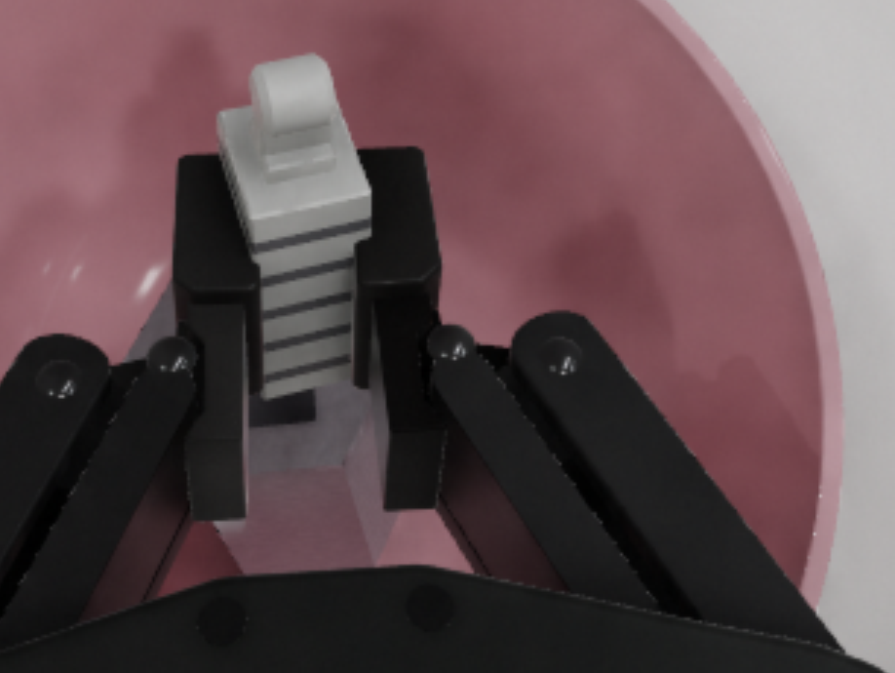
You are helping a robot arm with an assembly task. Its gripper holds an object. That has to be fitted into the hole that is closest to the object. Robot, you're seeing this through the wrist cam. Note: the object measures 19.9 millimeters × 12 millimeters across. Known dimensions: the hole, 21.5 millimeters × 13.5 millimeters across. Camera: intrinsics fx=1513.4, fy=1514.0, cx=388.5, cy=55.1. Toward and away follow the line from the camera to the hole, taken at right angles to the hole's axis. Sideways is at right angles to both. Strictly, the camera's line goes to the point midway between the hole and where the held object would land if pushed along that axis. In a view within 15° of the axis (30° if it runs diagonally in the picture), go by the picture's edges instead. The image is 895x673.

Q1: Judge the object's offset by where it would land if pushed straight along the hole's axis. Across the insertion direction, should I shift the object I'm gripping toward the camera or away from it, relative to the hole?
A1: I should shift it away from the camera.
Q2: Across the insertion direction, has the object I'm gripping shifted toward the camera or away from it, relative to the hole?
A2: It has shifted toward the camera.
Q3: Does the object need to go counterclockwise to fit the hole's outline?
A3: No
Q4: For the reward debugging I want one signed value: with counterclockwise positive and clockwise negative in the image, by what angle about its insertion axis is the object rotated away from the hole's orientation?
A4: 13°
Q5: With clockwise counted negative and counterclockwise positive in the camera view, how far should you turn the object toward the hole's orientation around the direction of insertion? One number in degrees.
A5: -13°
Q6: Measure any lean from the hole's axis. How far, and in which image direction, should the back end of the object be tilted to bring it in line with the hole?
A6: 10° to the left
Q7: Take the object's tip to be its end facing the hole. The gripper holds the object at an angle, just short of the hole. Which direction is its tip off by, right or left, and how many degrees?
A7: Left, 10 degrees
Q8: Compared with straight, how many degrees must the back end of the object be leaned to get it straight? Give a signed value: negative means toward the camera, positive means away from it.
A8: -7°
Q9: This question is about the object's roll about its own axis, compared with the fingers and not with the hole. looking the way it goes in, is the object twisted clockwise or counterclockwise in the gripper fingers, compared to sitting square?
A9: counterclockwise
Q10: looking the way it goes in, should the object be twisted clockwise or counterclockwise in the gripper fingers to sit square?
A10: clockwise
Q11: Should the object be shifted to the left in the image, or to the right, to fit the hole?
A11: It should be shifted to the left.
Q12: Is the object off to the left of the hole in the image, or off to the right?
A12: It's off to the right.
